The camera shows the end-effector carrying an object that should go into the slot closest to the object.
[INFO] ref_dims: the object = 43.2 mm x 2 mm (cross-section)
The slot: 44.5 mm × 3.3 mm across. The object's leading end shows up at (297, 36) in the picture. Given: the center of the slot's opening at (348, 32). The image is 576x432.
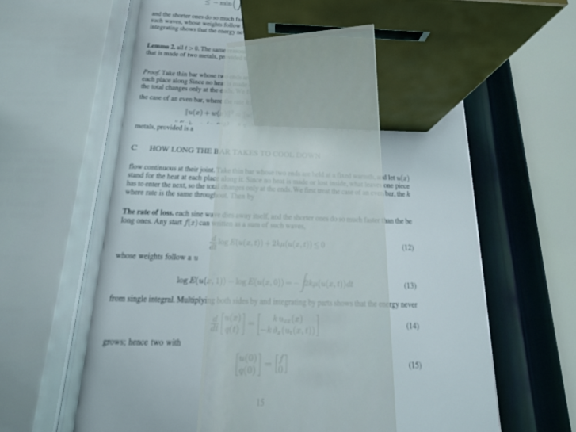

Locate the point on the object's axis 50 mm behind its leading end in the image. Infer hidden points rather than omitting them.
(295, 202)
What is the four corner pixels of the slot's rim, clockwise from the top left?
(275, 23), (423, 32), (418, 40), (274, 32)
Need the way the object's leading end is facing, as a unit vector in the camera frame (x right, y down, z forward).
[0.02, -0.98, 0.22]
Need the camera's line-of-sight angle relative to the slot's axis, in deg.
47.2°
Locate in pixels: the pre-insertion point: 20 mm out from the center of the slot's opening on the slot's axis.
(351, 91)
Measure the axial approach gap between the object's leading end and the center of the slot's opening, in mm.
3.3 mm
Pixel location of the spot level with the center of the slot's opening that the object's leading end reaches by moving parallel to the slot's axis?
(297, 27)
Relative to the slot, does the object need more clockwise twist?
Yes.
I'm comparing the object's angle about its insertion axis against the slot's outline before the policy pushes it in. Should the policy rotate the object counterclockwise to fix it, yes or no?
No.
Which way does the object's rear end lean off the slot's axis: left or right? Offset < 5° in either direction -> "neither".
neither
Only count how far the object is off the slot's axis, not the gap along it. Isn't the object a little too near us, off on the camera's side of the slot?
Yes
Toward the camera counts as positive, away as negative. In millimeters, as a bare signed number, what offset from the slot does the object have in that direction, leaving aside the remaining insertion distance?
3.8
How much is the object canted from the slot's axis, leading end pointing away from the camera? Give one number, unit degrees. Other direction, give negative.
0.5
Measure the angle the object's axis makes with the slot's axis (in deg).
0.6°
